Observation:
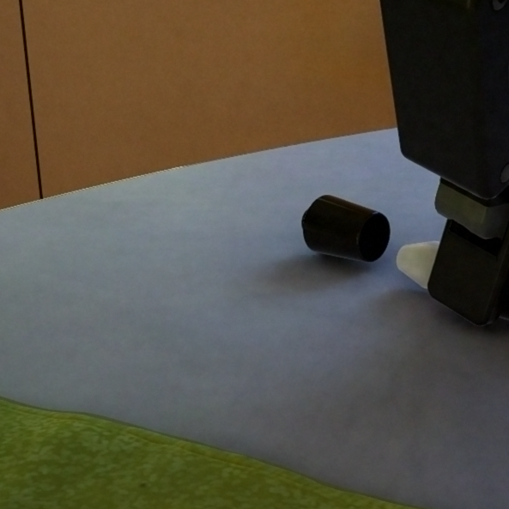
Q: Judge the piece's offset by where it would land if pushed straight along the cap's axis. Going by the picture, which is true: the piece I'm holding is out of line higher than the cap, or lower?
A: lower

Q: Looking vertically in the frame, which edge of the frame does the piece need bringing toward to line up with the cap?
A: The top edge

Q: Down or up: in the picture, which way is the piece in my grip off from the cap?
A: down

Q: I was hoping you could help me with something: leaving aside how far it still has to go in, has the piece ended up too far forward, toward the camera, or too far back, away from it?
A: forward
